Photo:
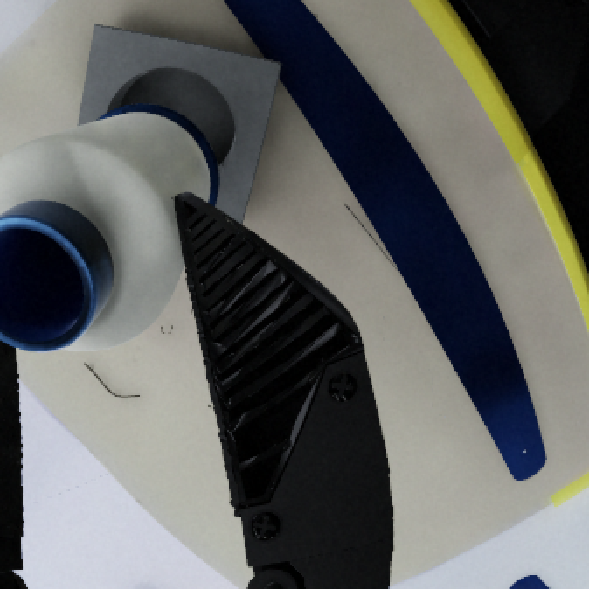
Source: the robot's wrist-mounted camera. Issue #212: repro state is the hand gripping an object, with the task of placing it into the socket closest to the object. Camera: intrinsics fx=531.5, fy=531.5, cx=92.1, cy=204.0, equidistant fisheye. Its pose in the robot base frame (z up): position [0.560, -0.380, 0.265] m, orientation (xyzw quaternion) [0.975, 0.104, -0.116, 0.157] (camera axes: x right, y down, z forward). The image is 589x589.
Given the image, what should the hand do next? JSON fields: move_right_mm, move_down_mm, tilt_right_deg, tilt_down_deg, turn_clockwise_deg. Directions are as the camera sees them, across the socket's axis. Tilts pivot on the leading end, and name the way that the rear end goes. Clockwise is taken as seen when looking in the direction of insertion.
{"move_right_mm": 4.6, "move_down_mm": -12.1, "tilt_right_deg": 2, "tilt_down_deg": 3, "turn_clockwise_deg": 0}

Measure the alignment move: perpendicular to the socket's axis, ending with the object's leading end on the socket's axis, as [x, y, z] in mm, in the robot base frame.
[2.5, 12.7, 0.0]

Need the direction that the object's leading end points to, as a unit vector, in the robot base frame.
[0.05, -0.04, -1.00]

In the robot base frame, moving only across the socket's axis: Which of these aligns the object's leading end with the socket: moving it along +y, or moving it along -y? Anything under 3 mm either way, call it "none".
+y
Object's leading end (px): (144, 178)
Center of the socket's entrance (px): (168, 134)
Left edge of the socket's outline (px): (103, 131)
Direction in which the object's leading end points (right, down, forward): [0.30, -0.23, 0.93]
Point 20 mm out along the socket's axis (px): (162, 141)
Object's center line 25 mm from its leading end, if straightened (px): (132, 196)
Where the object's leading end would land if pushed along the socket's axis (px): (157, 160)
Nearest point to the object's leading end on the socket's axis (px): (157, 148)
